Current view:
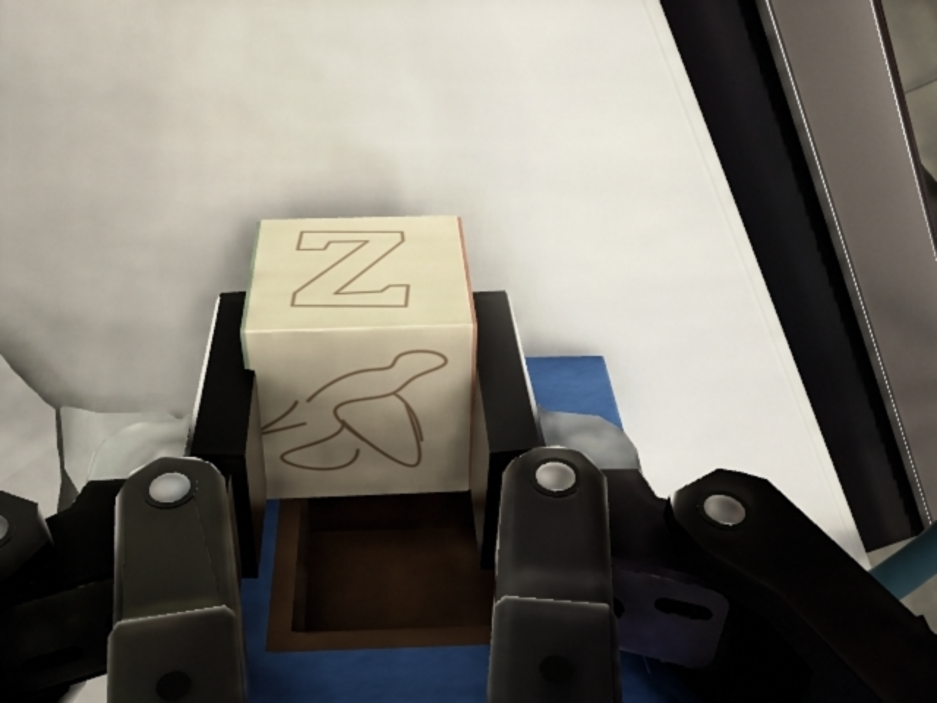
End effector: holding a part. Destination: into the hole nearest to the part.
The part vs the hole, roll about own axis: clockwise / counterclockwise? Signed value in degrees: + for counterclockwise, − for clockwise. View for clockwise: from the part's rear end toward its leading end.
1

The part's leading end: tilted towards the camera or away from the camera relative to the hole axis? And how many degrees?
Towards, 1°

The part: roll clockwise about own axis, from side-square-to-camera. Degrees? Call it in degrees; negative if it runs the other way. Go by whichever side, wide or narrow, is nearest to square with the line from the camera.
1

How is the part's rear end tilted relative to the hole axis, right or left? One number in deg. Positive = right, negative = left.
-1

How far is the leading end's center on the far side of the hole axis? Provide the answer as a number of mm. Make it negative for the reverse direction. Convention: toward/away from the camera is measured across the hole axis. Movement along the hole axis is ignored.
15.1

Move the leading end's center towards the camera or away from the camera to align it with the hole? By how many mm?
Towards, 15.1 mm
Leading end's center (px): [367, 430]
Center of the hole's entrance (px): [420, 532]
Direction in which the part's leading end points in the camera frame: [-0.02, 0.81, 0.59]
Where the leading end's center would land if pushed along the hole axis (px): [368, 464]
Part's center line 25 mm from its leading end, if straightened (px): [362, 297]
